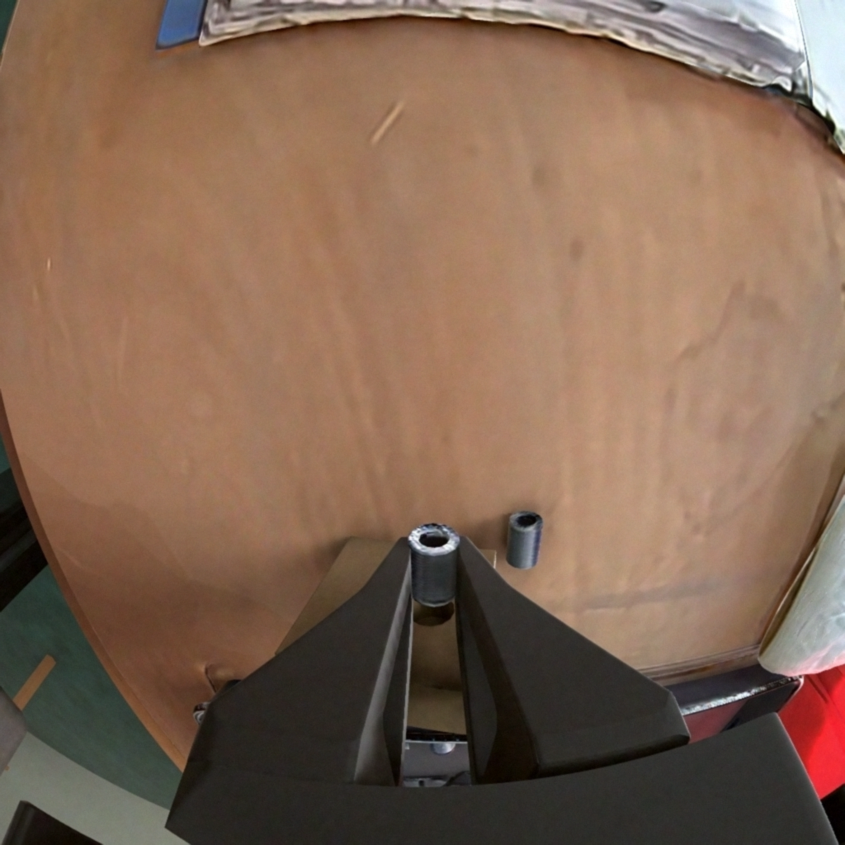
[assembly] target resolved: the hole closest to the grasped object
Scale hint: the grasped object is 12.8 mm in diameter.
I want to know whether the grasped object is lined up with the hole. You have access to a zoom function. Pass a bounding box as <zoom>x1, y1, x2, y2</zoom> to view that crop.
<zoom>350, 470, 580, 700</zoom>
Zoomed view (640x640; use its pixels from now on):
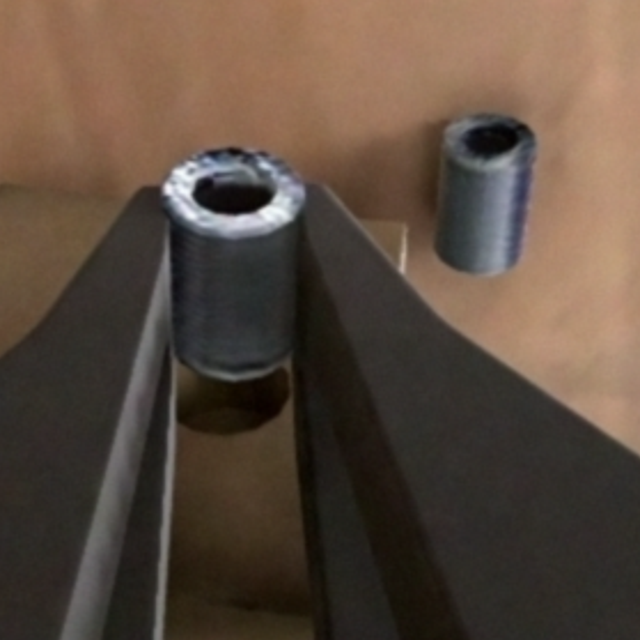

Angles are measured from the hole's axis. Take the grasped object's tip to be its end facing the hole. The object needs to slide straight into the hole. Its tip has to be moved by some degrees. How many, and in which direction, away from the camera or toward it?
3 degrees, toward the camera.

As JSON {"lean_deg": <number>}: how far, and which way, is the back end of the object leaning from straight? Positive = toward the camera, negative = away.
{"lean_deg": 3}

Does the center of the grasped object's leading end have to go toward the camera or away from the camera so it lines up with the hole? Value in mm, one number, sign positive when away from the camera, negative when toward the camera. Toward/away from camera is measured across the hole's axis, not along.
9.0

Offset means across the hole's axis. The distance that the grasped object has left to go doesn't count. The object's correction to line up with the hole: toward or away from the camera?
Away

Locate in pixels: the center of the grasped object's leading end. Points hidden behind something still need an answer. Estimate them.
(233, 336)

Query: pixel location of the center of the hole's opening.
(224, 387)

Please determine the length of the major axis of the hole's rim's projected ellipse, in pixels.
132 px

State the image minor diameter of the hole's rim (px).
92 px

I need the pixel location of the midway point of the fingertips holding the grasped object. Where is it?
(231, 232)

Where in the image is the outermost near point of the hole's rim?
(226, 435)

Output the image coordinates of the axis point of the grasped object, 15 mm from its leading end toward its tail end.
(233, 218)

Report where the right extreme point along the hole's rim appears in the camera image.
(291, 383)

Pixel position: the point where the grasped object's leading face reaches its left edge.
(166, 337)

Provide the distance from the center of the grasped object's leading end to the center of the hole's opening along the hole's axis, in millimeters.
16.1 mm

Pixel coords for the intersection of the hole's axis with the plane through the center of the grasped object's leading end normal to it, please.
(218, 277)

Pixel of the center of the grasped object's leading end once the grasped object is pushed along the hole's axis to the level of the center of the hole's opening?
(238, 445)
